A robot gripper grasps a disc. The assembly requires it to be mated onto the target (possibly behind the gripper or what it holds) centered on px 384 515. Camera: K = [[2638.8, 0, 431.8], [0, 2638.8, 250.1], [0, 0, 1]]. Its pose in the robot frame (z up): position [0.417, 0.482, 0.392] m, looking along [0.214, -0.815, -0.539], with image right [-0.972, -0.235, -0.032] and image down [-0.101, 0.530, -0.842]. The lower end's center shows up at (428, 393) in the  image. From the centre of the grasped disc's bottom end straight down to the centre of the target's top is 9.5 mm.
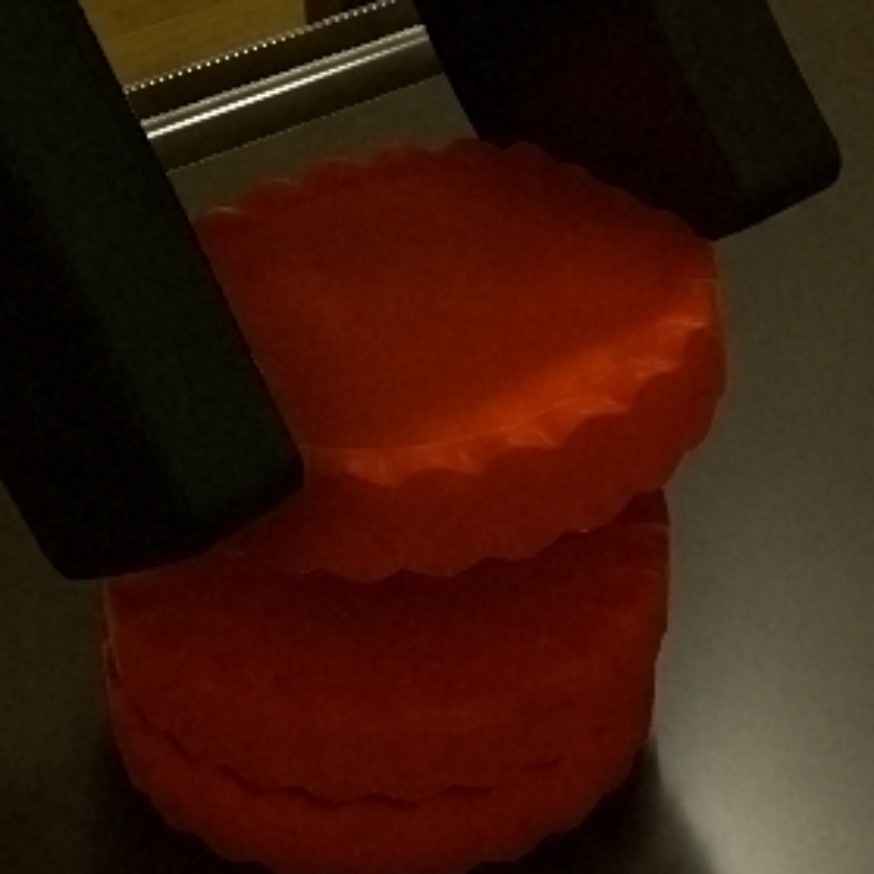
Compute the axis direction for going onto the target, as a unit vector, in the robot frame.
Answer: [0.00, 0.00, -1.00]
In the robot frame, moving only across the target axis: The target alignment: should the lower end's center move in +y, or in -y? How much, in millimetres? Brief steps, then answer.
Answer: Move right ≈ -2.7 mm, along [-0.96, -0.27, 0.00]
Move away from the camera ≈ 1.8 mm, along [0.27, -0.96, 0.00]
y: -2.7 × -0.27 + 1.8 × -0.96 = -1.0 mm
=> -y, 1.0 mm
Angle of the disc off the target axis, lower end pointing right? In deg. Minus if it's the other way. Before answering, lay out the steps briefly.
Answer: Lower end at (428, 393)
10 mm back along its center line: (401, 236)
If it were straight, that would be at (422, 236)
The difference has a component of 20.7 px left
At about 19.38 px/mm, that's 20.7 / 19.38 = 1.1 mm
Its tail end leans asin(1.1 / 10) = 6° that way, so its lower end points right
=> 6
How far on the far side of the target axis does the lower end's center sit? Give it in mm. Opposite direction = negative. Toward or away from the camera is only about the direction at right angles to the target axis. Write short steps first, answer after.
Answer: Lower end at (428, 393), target at (384, 515)
Gap along the axis ≈ 9.5 mm
Pushed straight on, it lands at (433, 532)
Its miss has a component of 20.0 px toward the camera
Scale that way ≈ 11.2 px/mm
Offset = 20.0 / 11.2 = 1.8 mm
=> -1.8
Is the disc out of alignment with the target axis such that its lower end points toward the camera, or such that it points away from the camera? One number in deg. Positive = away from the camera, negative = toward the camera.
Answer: -1
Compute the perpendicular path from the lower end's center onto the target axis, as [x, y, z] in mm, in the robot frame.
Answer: [3.1, -1.0, 0.0]
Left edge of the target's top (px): (96, 529)
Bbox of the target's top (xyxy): [99, 352, 669, 711]
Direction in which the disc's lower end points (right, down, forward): [0.14, 0.84, 0.52]
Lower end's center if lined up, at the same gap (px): (377, 377)
